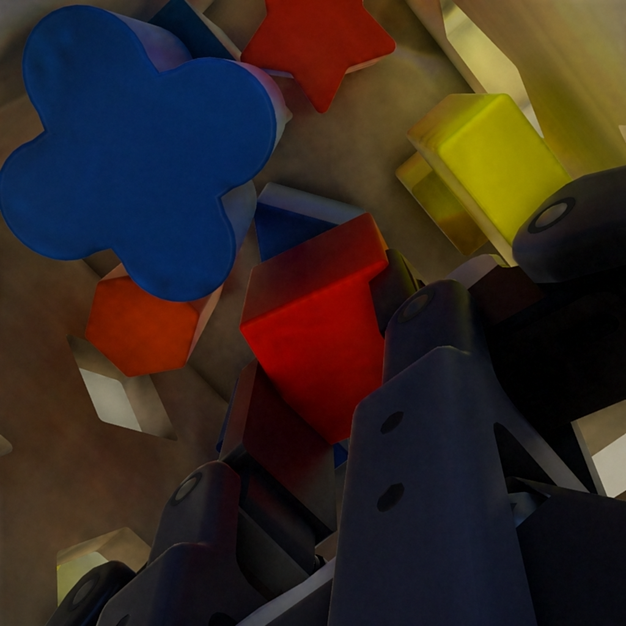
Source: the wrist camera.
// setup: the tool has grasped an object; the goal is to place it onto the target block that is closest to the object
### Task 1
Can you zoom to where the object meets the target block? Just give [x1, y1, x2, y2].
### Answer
[180, 110, 480, 410]
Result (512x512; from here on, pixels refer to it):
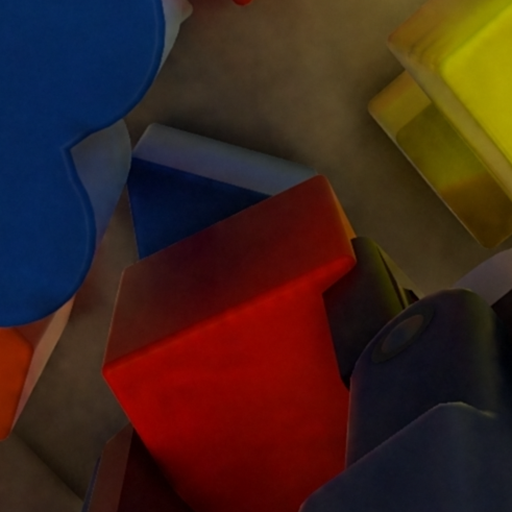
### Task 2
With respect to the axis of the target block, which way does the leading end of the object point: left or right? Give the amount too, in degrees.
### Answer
0°
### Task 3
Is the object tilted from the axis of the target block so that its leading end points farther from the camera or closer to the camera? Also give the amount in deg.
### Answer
2° closer
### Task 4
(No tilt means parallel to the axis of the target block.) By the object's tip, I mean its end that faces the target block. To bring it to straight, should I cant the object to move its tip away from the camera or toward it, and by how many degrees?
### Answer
Tip away from the camera, 2°
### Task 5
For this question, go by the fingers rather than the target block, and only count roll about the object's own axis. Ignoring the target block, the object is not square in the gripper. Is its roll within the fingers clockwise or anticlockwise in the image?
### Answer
Clockwise
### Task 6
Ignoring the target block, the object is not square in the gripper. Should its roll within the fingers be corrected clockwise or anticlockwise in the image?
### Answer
Anticlockwise
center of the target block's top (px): (246, 291)
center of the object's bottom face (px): (272, 318)
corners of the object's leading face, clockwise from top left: (120, 269), (322, 167), (420, 366), (226, 456)
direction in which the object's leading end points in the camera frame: [0.02, -0.34, 0.94]
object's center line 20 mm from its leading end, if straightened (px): (276, 369)
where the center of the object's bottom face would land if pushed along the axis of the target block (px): (270, 291)
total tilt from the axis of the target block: 2°
